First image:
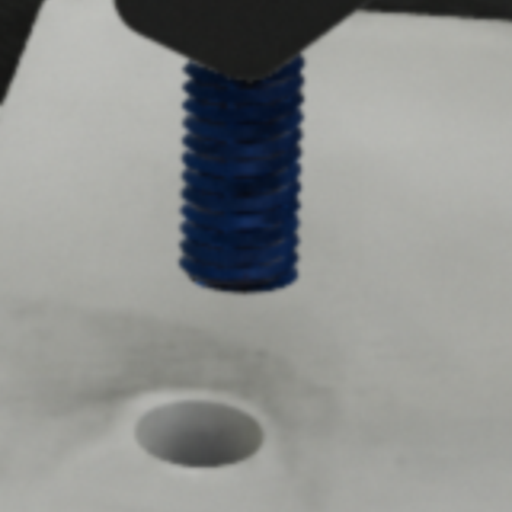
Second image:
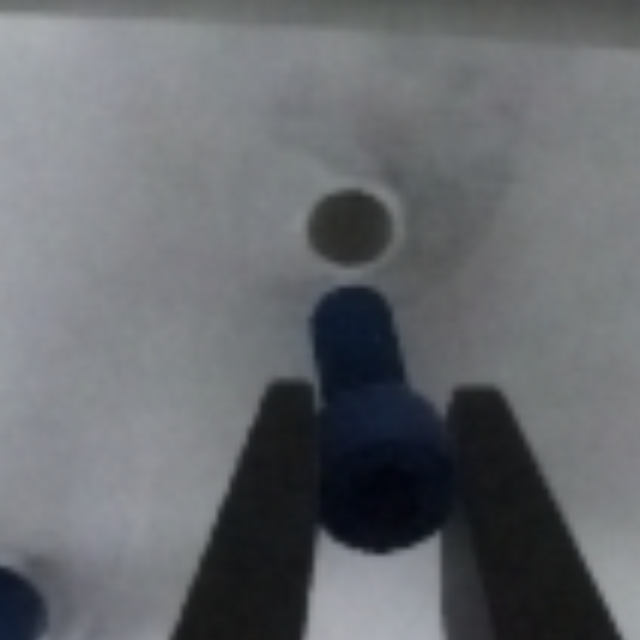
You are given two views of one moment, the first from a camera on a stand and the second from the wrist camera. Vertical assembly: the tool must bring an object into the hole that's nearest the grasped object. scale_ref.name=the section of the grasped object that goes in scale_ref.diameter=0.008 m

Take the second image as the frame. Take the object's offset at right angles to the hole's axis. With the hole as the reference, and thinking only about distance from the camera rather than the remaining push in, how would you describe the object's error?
Further from the camera than the target
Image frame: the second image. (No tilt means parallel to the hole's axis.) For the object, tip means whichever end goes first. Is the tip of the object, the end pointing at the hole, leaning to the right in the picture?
No
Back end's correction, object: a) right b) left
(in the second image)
b
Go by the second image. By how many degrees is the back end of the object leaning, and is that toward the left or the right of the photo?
7°, toward the right.
